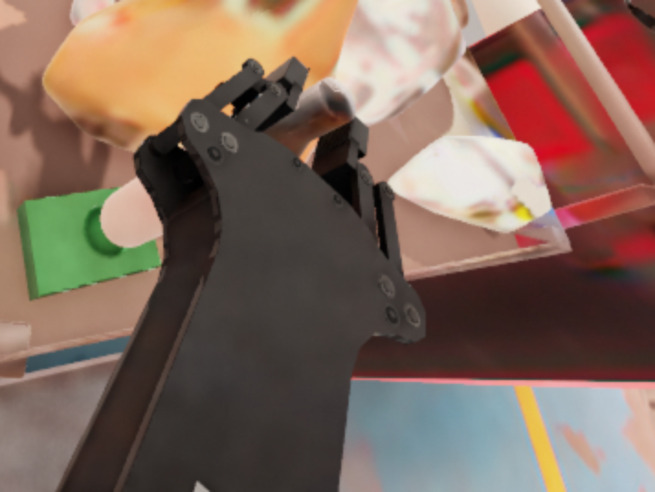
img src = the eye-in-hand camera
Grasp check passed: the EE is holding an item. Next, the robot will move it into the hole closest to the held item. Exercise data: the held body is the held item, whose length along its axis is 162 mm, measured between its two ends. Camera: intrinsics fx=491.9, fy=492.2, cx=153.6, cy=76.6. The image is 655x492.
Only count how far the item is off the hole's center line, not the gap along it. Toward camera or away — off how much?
10.8 mm toward the camera.
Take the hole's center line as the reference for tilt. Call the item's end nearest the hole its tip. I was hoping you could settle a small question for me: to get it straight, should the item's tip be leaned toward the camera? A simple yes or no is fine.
No
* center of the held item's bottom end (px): (125, 219)
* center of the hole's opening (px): (109, 228)
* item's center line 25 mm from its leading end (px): (146, 207)
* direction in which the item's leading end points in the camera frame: [-0.52, 0.47, 0.71]
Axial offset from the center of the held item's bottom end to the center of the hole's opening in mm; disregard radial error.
Can't tell exactly at this size: probably 23 to 59 mm. A closer look would settle it.
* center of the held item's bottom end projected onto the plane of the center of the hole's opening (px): (96, 236)
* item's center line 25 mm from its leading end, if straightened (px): (143, 208)
